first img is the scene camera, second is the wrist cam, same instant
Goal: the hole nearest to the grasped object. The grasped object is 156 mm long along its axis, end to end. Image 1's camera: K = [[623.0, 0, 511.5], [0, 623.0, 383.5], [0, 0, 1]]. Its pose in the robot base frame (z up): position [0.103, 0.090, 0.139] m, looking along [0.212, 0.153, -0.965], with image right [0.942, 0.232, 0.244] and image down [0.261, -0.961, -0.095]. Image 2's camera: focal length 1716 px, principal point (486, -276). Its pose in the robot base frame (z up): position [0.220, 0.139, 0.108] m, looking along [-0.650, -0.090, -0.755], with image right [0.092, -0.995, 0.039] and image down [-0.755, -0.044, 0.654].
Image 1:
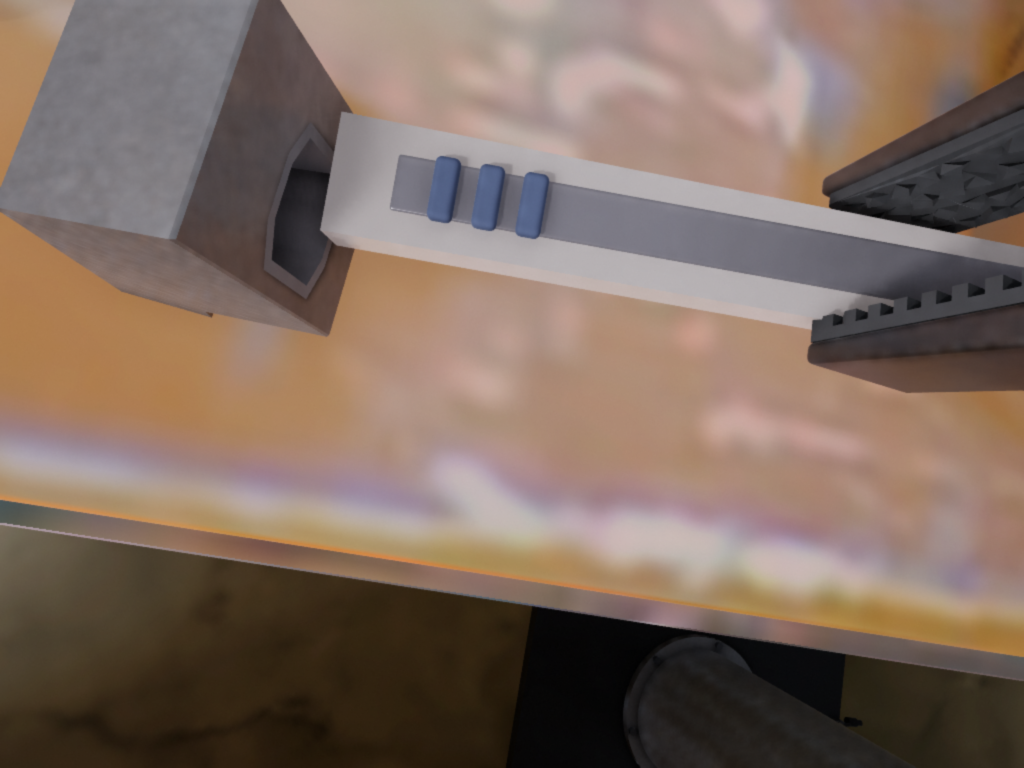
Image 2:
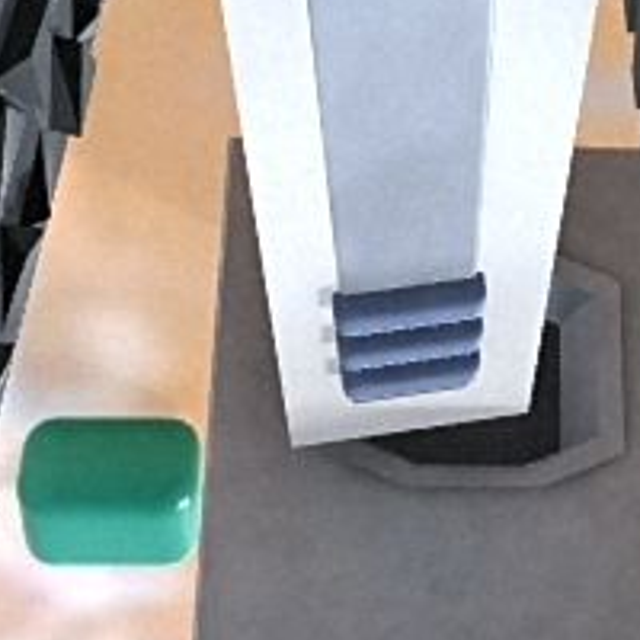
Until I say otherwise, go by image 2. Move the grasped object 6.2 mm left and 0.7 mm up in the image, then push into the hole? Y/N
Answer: No. That move goes the wrong way. Swing the grasped object's back end 4° right and 12° down in the image, pivoting on its leading end. Move the grasped object 6.2 mm right and 0.7 mm up in the image. Then slide it straight in.
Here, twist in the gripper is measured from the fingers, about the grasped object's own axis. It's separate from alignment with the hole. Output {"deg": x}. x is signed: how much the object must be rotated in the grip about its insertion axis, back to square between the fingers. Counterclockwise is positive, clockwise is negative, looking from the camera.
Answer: {"deg": -8}
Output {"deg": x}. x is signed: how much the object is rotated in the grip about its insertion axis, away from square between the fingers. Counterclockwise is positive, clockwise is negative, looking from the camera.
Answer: {"deg": 8}
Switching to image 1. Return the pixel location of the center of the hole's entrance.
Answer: (308, 214)
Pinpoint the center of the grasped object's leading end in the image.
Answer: (338, 181)
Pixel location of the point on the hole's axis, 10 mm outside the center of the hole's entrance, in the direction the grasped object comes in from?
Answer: (363, 223)
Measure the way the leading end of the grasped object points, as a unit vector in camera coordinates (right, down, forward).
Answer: [-0.99, -0.17, -0.02]
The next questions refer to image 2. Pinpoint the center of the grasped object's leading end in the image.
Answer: (403, 366)
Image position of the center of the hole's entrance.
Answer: (474, 363)
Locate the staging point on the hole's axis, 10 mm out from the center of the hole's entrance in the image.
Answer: (486, 350)
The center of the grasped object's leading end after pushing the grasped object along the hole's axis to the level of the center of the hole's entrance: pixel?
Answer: (400, 371)
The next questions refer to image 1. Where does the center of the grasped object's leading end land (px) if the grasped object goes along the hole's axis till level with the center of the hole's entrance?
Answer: (316, 178)
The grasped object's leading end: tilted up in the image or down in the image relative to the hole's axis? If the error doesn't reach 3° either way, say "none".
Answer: none
